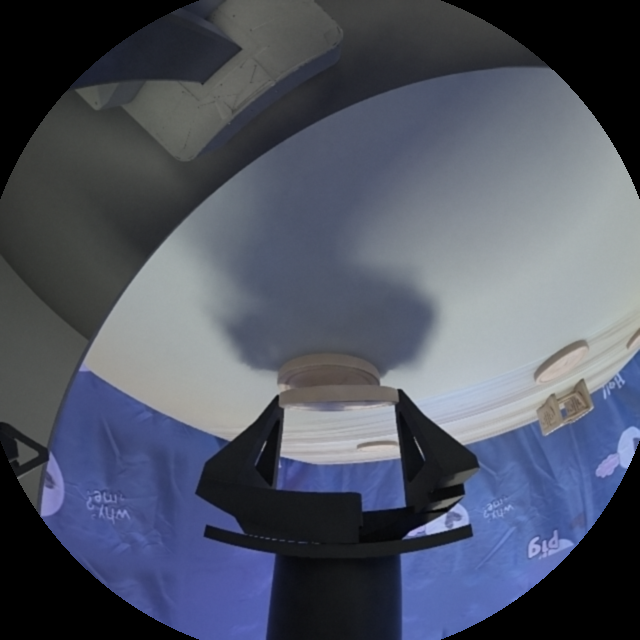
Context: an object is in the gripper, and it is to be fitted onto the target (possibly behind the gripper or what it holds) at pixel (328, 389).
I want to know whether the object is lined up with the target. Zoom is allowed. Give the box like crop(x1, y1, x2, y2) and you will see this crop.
crop(250, 260, 480, 490)
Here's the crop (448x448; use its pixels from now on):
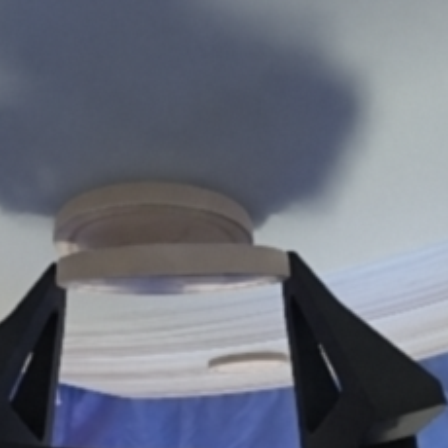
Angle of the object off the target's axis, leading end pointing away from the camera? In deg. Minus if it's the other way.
-15
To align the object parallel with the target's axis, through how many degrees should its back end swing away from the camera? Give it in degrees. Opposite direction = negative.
-15
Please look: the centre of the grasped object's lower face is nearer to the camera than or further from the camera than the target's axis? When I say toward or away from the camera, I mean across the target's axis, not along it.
Nearer
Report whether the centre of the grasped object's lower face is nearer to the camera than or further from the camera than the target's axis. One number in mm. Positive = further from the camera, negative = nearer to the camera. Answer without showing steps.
-18
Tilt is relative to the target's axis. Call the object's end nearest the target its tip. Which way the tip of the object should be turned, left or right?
It should be turned to the right.
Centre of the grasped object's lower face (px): (172, 262)
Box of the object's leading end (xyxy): [57, 242, 287, 275]
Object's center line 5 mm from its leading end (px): (172, 277)
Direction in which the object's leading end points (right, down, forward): [0.00, -0.90, 0.44]
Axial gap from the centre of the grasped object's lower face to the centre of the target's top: 12 mm
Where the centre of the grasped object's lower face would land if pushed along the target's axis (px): (172, 232)
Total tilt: 15 degrees
